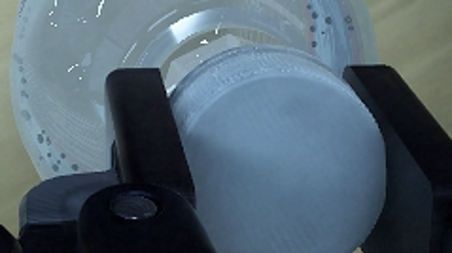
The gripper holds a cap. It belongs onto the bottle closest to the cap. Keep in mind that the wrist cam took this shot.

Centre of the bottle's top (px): (244, 126)
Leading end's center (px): (260, 150)
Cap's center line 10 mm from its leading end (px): (276, 172)
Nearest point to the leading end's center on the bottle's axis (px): (249, 131)
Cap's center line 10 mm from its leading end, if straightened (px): (276, 166)
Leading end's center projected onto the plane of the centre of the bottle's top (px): (255, 144)

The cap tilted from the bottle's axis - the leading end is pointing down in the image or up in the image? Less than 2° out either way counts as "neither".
Up

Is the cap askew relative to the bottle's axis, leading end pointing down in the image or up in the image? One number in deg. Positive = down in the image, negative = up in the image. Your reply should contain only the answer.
-4.2

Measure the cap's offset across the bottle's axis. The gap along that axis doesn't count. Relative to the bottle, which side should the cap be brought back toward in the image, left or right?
Left

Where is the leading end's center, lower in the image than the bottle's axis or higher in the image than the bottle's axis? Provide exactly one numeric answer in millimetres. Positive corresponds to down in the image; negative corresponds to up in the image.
+2.5

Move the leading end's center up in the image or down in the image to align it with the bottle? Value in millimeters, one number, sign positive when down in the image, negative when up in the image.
-2.5
